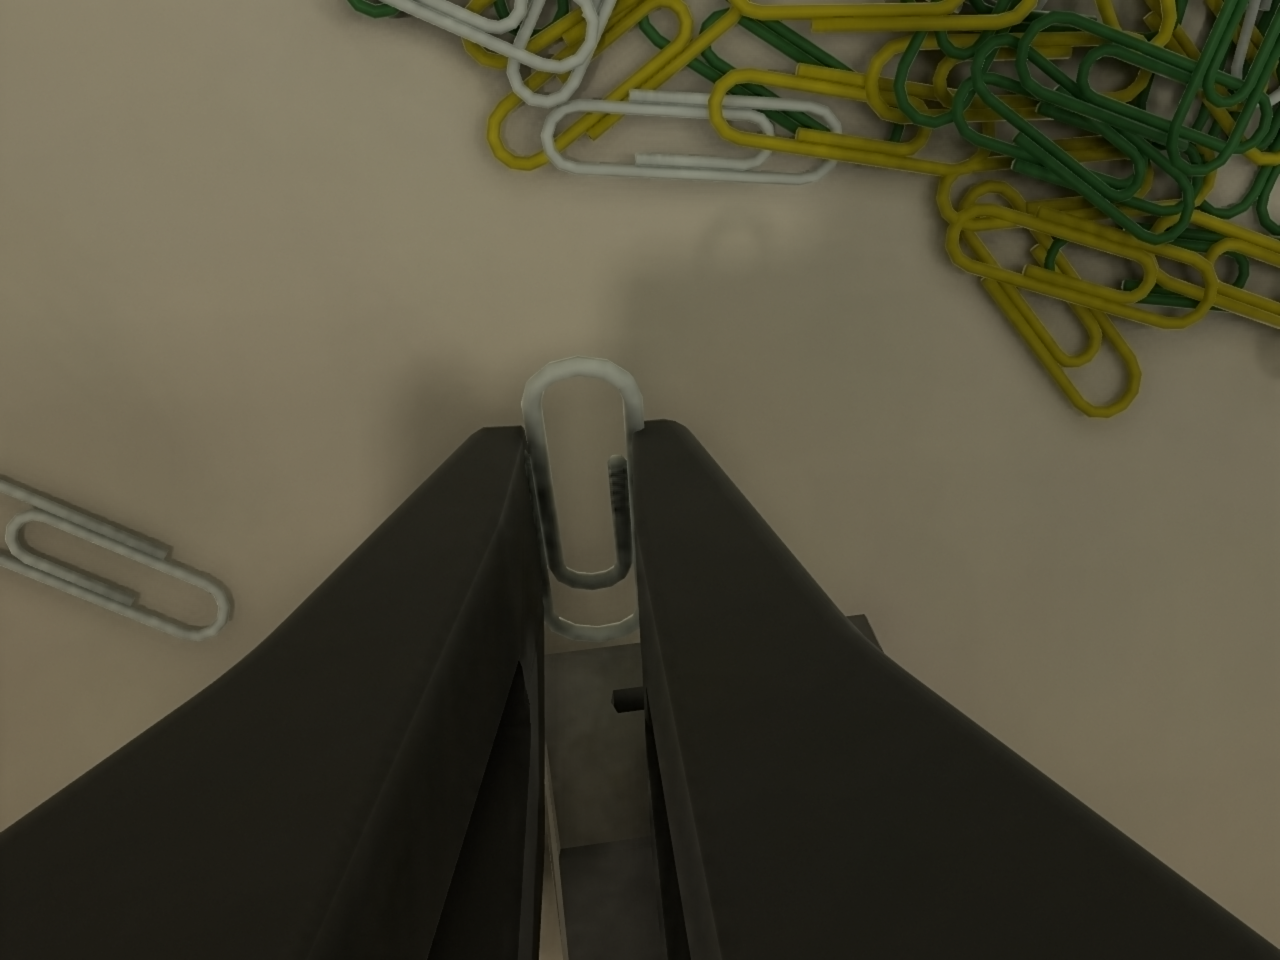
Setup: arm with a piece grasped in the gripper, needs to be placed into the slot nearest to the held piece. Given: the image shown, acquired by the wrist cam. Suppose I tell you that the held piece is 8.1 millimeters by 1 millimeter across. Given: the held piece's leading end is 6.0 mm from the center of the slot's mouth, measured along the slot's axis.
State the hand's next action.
Swing the piece's rear end 18.9 degrees away from the camera, pivoting on its leading end. Twist it 7.3 degrees counterclockwise, as seen from its rear end. Shift the piece 5.3 mm right. Then push it straight in.
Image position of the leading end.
x=598, y=638
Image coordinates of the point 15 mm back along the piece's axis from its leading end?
x=584, y=514
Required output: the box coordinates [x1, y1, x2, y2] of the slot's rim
[610, 676, 737, 712]
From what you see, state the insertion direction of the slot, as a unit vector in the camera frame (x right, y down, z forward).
[0.03, 0.84, 0.54]
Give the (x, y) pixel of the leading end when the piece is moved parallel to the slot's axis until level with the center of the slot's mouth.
x=603, y=701
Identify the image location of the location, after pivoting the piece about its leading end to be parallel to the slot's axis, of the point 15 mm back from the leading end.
x=587, y=462
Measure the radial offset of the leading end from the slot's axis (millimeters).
5.4
